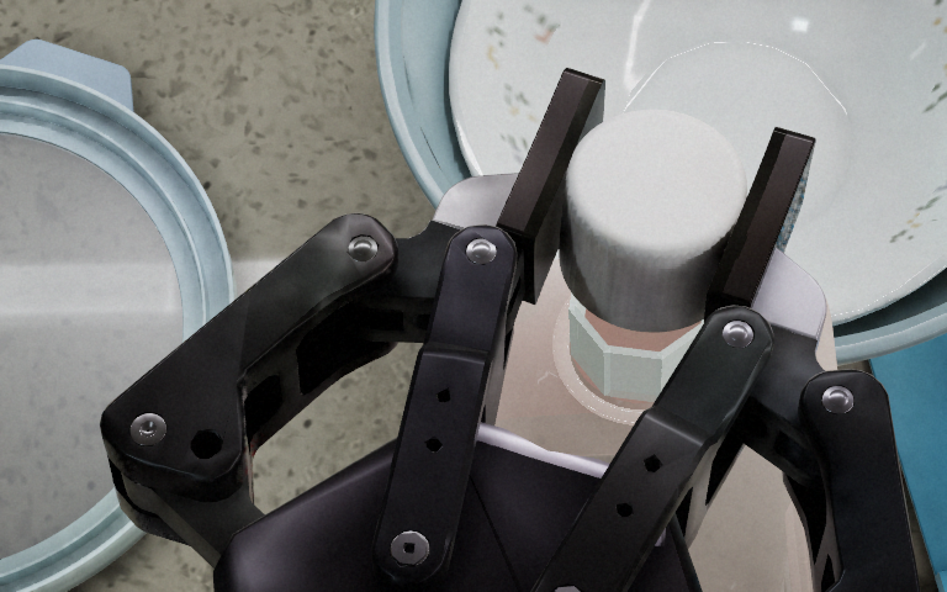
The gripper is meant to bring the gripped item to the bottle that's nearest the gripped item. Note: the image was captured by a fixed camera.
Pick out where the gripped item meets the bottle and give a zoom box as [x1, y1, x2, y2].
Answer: [510, 130, 820, 440]
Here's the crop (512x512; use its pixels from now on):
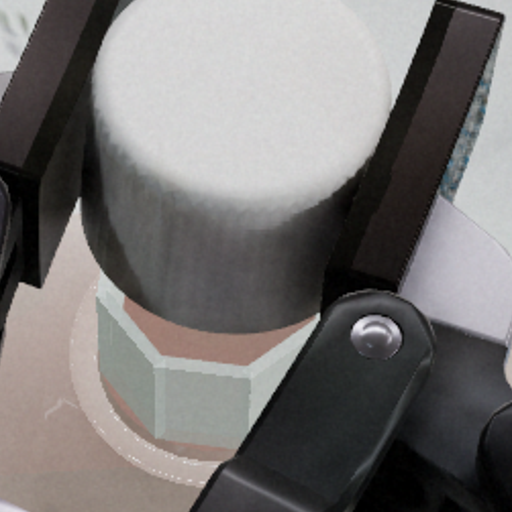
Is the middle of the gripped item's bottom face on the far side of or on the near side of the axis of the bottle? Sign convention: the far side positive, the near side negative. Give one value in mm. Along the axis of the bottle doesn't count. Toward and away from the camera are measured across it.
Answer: 4.7
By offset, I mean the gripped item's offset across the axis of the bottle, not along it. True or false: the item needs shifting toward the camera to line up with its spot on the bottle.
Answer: True
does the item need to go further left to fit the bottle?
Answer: yes
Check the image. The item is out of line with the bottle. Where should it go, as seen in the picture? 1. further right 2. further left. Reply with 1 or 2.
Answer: 2
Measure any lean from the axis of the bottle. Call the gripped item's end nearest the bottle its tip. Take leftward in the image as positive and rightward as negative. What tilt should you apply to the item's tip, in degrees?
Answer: -3°
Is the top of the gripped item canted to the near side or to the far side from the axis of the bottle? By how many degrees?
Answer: Far side, 9 degrees
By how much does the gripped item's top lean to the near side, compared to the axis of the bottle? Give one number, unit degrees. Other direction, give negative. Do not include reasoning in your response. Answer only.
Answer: -9
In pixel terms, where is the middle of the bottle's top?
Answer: (219,266)
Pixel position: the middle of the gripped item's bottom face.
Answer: (228,211)
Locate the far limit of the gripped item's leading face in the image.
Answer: (229,89)
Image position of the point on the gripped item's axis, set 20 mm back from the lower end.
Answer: (240,103)
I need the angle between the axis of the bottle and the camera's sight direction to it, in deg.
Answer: 24 degrees
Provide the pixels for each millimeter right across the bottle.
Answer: 9.3
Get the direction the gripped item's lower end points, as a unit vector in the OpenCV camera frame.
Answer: [0.00, 0.54, 0.84]
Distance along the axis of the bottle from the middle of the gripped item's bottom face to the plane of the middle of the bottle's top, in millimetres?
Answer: 4.0 mm
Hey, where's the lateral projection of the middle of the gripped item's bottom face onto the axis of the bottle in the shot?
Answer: (219,251)
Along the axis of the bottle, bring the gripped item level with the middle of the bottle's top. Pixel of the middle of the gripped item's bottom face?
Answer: (228,227)
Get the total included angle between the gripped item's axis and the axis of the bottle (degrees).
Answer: 9 degrees
